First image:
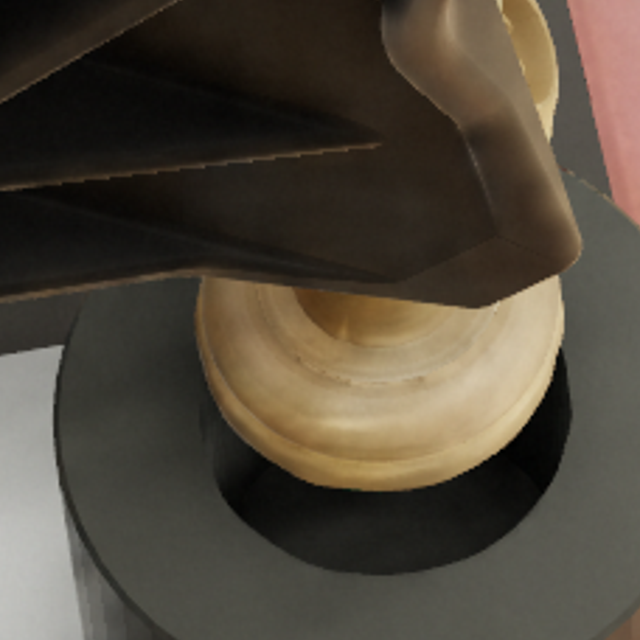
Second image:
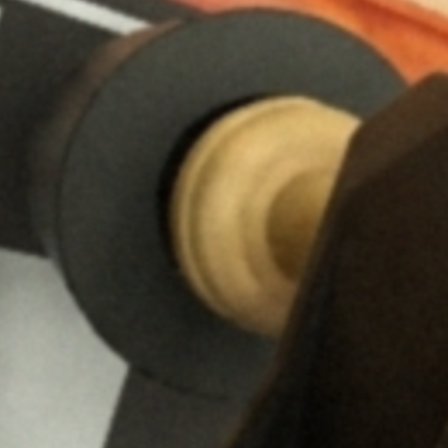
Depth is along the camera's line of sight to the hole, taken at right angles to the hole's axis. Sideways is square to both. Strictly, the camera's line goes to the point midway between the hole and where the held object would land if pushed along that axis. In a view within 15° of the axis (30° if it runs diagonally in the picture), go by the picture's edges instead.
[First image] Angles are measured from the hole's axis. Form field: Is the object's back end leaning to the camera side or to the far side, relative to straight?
The back end leans 5° to the camera side.

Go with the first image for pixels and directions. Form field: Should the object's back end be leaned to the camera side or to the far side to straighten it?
The back end should be leaned 5° to the far side.

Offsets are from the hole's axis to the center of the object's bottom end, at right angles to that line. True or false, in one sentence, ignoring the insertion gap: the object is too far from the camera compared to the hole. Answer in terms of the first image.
True, it is too far from the camera.

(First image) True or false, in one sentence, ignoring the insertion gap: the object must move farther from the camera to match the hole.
False, it must not move farther from the camera.
